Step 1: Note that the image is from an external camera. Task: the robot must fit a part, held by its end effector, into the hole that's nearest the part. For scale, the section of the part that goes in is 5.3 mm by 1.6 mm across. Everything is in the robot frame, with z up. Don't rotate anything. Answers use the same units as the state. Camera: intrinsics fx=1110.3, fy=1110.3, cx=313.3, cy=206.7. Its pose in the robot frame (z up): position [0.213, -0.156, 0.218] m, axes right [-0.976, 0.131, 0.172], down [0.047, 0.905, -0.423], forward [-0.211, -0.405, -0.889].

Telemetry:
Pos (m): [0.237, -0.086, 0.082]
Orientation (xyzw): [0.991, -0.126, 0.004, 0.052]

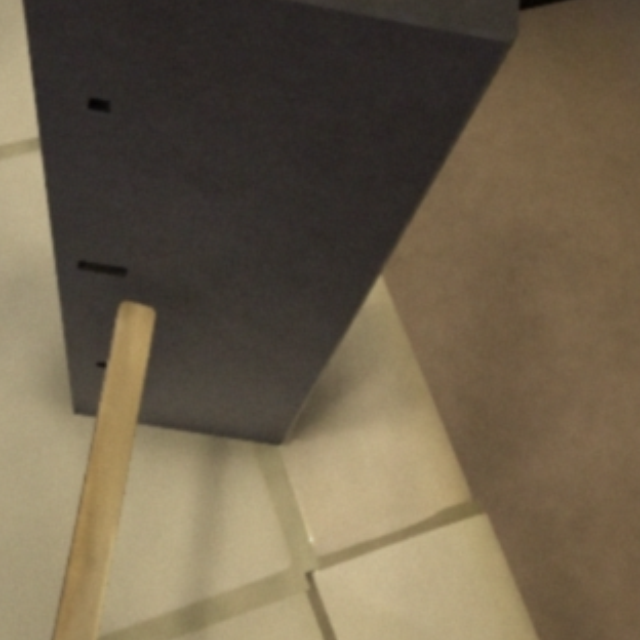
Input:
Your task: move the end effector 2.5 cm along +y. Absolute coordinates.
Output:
[0.237, -0.061, 0.082]
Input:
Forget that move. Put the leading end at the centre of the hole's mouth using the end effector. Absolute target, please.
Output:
[0.242, -0.091, 0.084]
